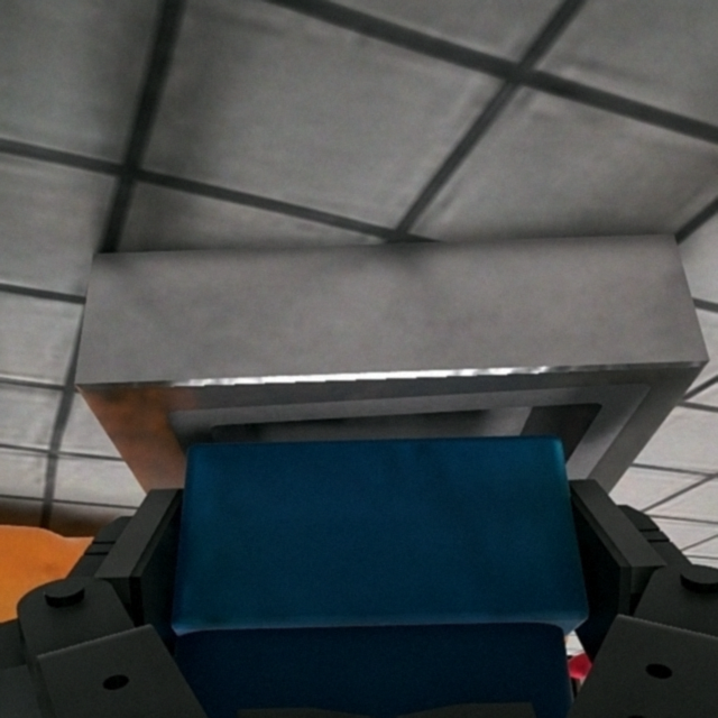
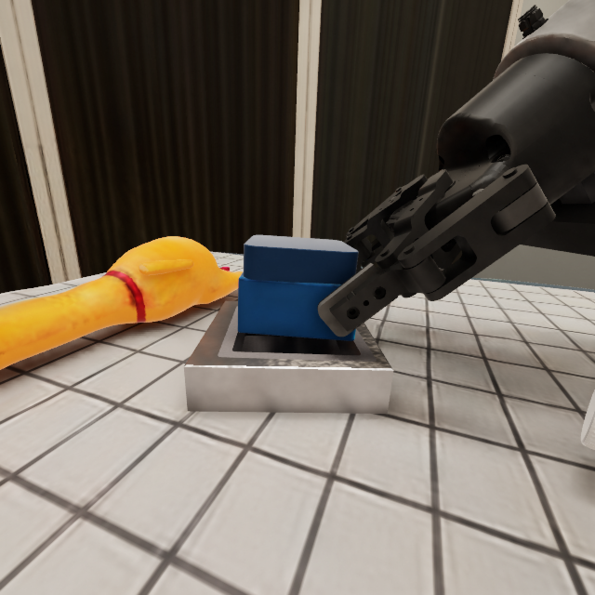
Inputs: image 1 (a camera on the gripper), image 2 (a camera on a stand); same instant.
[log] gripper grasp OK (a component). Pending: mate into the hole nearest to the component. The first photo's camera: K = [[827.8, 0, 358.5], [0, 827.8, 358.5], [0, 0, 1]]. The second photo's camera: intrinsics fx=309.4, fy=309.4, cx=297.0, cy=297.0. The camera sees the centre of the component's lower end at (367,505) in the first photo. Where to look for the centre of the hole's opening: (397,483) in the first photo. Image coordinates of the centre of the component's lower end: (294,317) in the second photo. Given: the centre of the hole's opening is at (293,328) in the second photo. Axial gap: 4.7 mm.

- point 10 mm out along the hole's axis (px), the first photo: (400,529)
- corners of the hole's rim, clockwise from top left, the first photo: (205,418), (603,403), (530,529), (252,540)
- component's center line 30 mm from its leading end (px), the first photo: (371,655)
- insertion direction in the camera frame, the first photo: [-0.04, -0.87, 0.49]
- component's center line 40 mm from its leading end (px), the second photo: (299,257)
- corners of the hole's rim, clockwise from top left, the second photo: (245,308), (340,311), (360,355), (227,352)
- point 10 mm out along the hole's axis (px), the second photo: (294,313)
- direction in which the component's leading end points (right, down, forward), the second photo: [-0.07, 0.96, 0.28]
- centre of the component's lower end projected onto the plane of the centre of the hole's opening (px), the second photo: (294,324)
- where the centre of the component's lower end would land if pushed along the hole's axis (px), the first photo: (366,484)
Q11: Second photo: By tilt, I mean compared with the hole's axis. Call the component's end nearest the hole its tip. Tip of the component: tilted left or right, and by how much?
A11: Left by 2°
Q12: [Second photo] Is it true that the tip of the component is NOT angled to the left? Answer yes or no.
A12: no
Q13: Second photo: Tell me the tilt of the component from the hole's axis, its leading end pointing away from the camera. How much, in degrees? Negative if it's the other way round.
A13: -1
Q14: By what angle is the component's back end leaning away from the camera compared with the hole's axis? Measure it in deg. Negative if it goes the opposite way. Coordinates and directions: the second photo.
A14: 1
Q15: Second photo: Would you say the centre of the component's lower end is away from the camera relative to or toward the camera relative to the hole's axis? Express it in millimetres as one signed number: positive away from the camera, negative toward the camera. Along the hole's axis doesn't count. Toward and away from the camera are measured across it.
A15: 7
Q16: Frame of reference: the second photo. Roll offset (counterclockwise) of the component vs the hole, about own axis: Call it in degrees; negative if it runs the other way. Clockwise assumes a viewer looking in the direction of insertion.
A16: -2
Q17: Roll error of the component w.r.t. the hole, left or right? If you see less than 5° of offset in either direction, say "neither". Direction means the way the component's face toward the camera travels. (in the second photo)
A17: neither
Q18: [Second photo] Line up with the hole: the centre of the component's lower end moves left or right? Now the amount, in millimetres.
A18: 0 mm
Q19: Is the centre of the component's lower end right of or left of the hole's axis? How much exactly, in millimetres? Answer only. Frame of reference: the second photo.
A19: 0 mm
